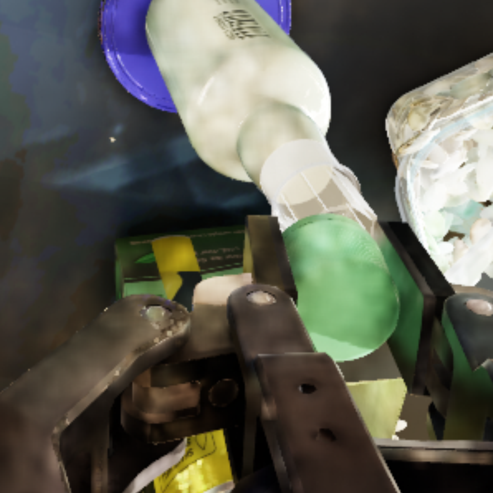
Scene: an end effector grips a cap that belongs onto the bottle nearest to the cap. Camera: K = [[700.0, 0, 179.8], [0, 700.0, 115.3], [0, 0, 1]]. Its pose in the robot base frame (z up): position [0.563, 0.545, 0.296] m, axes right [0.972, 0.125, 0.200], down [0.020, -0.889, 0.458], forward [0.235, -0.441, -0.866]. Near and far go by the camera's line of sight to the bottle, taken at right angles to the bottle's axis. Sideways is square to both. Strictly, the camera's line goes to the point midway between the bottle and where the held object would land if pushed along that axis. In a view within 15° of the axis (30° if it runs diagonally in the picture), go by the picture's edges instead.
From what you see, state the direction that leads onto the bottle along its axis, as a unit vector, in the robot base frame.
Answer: [0.00, 0.00, -1.00]

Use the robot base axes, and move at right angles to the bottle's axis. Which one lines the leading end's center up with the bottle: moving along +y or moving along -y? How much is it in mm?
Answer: 1 mm +y

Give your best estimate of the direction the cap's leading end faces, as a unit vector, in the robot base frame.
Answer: [0.24, -0.14, -0.96]

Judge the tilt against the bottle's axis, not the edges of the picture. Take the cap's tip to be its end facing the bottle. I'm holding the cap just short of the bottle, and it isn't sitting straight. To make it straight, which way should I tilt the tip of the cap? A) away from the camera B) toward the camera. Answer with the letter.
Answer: B

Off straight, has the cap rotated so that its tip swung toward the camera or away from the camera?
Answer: Away from the camera

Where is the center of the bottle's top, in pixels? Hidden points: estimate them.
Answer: [339, 237]

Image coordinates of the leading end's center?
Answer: [323, 261]

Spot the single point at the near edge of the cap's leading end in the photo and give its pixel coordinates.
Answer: [298, 219]

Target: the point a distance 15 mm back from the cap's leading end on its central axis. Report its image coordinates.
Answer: [335, 296]

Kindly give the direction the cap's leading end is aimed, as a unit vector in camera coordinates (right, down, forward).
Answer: [0.03, -0.31, 0.95]

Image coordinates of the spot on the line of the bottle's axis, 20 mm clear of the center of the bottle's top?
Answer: [375, 292]

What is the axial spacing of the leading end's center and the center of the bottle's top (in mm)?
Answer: 7

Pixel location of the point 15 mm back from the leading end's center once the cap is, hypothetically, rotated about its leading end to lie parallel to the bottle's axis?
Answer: [349, 305]

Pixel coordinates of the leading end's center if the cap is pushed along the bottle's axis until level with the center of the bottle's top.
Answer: [312, 242]

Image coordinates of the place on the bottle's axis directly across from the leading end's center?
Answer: [351, 255]
